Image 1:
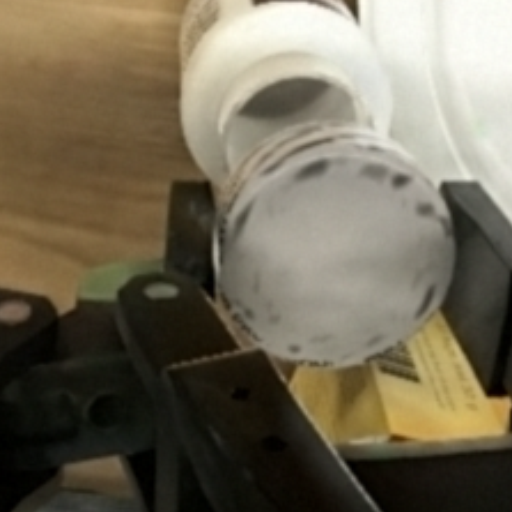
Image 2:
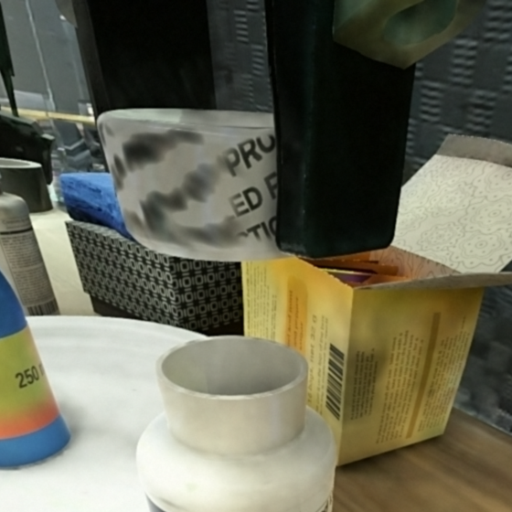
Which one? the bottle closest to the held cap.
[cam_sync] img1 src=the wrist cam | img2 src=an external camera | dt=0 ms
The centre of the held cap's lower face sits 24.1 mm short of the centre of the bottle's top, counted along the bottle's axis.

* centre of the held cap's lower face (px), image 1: (323, 225)
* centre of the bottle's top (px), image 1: (299, 146)
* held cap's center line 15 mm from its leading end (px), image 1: (336, 258)
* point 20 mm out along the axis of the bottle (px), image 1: (312, 188)
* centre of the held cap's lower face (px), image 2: (240, 232)
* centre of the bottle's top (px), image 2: (234, 363)
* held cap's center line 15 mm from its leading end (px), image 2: (227, 131)
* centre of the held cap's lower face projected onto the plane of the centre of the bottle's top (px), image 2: (248, 354)
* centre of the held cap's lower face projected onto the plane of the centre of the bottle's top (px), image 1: (307, 171)

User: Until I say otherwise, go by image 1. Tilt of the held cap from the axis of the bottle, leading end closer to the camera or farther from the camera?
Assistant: farther

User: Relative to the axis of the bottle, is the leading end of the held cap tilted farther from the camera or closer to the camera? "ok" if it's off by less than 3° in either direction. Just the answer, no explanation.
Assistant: farther

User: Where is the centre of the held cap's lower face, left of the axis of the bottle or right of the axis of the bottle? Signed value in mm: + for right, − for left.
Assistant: 0.0

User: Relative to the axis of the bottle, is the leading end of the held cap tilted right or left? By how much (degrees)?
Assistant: left, 2°

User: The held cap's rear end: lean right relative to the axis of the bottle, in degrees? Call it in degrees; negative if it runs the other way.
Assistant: +2

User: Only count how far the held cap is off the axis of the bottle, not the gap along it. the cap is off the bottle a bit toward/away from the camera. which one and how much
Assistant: away, 5.5 mm

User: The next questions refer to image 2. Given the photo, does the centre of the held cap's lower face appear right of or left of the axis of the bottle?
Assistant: right

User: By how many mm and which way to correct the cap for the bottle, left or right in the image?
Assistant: 3.0 mm left

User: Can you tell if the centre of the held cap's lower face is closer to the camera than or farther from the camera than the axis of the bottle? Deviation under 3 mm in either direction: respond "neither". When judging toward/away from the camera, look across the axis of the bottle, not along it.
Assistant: farther

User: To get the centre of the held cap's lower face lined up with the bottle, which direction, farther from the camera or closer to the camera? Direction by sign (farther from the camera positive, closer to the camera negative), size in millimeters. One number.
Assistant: -4.5
